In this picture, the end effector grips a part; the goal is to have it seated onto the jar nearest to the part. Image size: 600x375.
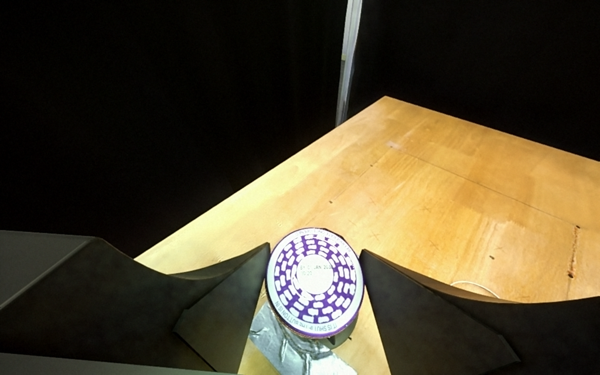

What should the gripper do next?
Tilt the part's back end 6° to the left, pivoting on its leading end. Move the part 0.26 cm to the right and 1.10 cm away from the viewer. Then guide it straight on.
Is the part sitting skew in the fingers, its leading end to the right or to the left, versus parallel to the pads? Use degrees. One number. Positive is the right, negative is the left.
-2
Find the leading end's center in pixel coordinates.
(313, 275)
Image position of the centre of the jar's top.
(318, 263)
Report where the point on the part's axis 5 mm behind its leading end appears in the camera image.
(314, 273)
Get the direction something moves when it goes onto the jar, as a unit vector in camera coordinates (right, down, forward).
[0.05, 0.64, 0.76]
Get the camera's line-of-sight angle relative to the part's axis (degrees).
14
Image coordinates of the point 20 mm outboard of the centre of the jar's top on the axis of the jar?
(318, 253)
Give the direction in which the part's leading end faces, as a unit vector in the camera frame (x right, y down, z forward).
[-0.06, 0.61, 0.79]
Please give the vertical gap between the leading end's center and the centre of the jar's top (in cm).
0.74
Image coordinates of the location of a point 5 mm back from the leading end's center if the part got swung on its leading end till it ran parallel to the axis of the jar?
(313, 273)
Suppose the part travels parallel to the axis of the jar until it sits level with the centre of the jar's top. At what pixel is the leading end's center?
(313, 278)
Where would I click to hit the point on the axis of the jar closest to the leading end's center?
(318, 259)
